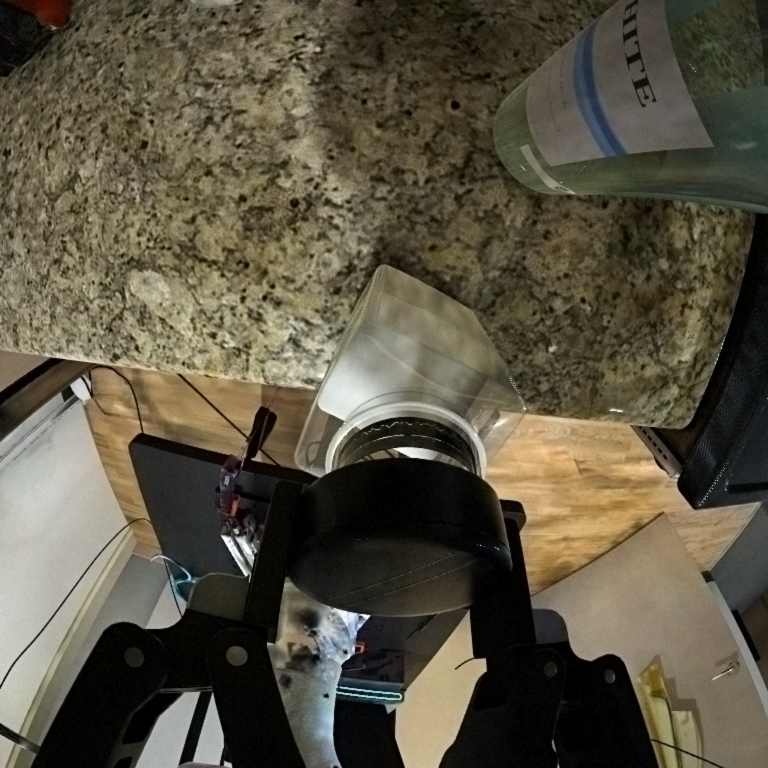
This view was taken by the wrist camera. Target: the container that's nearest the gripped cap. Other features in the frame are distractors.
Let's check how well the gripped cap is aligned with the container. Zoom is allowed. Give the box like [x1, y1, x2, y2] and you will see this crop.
[220, 310, 590, 680]
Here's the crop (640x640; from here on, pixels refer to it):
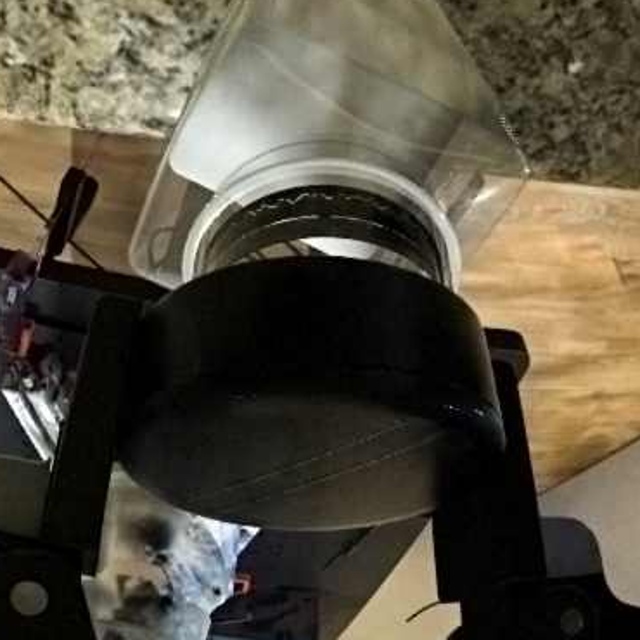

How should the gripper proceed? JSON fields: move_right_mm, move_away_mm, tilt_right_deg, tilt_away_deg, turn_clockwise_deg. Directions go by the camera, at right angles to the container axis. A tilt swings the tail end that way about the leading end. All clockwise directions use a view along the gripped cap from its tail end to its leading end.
{"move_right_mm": 2.1, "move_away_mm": 7.5, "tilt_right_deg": -1, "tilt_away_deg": -11, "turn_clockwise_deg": 0}

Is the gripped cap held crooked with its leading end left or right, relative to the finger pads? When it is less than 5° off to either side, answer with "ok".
ok
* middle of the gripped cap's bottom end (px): (309, 366)
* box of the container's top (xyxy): [187, 230, 457, 419]
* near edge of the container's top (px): (323, 229)
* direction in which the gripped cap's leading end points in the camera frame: [0.02, -0.61, 0.79]
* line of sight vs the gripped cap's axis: 59°

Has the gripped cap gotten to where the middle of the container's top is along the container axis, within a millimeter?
no
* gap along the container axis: 13.3 mm
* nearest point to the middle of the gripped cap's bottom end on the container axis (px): (322, 395)
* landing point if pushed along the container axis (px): (310, 308)
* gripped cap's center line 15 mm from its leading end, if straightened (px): (308, 443)
